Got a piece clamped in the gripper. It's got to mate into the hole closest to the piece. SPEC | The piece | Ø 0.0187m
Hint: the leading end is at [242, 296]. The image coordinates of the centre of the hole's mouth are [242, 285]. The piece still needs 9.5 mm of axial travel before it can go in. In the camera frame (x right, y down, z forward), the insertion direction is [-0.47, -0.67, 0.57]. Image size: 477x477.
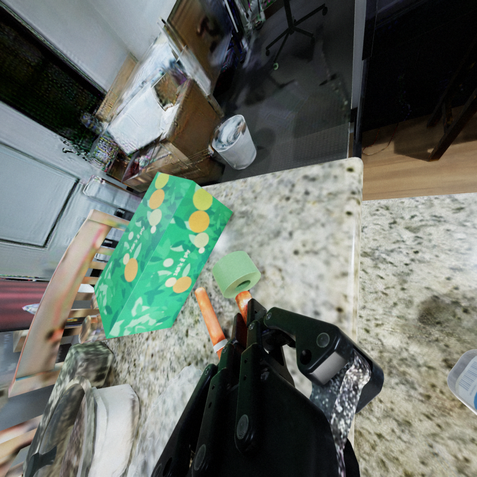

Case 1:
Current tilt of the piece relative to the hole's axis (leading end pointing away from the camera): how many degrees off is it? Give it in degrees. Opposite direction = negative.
13.8
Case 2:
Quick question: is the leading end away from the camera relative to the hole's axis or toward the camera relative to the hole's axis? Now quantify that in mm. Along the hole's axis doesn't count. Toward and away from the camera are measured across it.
Can't tell exactly from this view: somewhere between 0.0 mm and 15.0 mm away. I'd look again from closer, or from another side.
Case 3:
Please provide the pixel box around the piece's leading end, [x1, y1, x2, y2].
[235, 290, 250, 301]
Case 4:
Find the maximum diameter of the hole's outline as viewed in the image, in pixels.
18 px
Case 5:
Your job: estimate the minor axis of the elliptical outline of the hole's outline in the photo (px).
6 px
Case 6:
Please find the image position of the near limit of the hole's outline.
[241, 282]
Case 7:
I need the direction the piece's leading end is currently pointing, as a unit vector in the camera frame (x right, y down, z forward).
[-0.37, -0.55, 0.75]
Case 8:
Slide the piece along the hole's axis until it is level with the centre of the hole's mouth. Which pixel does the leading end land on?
[238, 289]
